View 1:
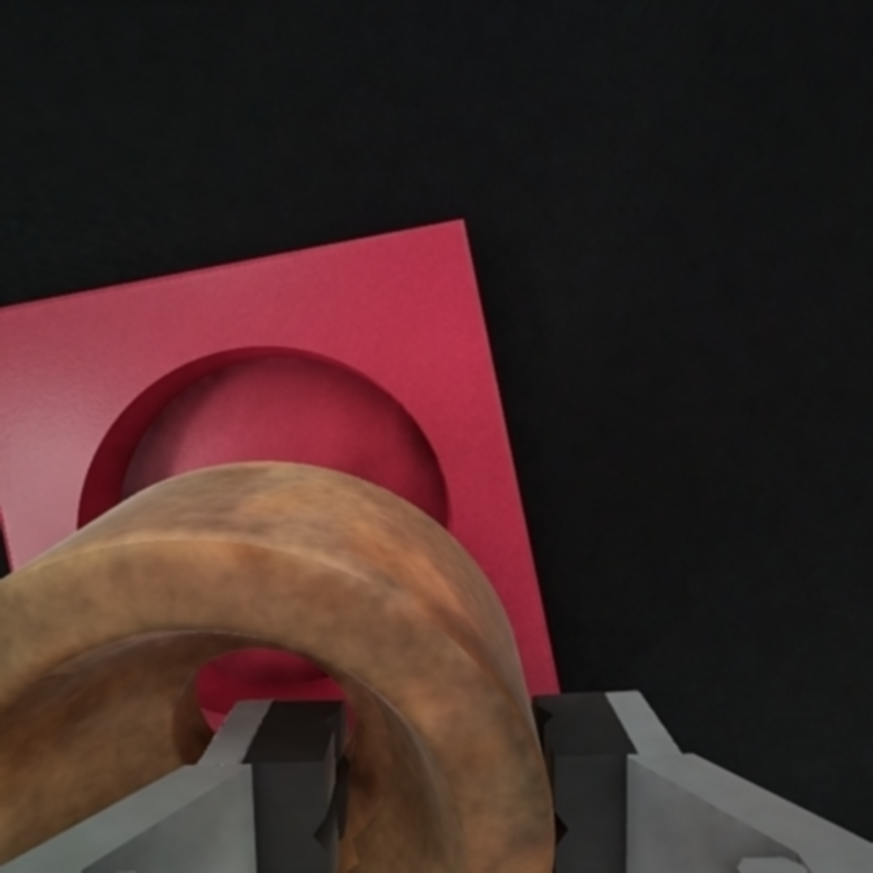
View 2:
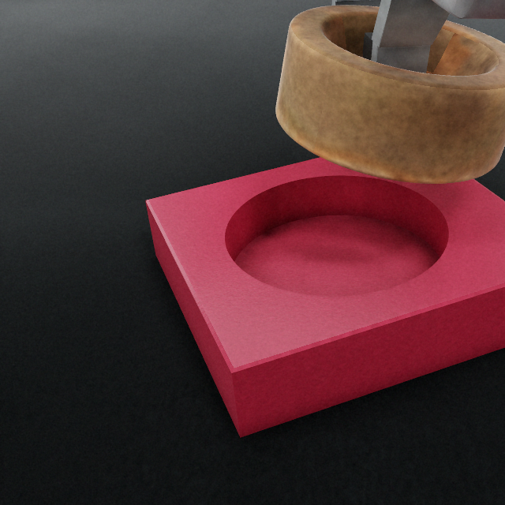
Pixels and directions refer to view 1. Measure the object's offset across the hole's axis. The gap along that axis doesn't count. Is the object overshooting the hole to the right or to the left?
right
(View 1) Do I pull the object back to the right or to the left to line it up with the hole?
left
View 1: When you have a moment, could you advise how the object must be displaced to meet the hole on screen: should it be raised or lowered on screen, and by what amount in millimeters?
Raised, 21.1 mm
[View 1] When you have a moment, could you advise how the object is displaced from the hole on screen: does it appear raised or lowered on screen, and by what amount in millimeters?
Lowered, 21.1 mm
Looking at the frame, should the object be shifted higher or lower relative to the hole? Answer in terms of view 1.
Higher
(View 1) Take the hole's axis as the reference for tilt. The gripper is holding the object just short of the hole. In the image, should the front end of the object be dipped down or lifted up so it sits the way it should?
down
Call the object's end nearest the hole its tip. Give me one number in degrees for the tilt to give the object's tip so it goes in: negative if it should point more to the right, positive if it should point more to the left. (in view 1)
+2°
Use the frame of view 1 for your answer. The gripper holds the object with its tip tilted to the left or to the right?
The tip is tilted to the right.
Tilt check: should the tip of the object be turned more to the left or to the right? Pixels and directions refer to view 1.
left
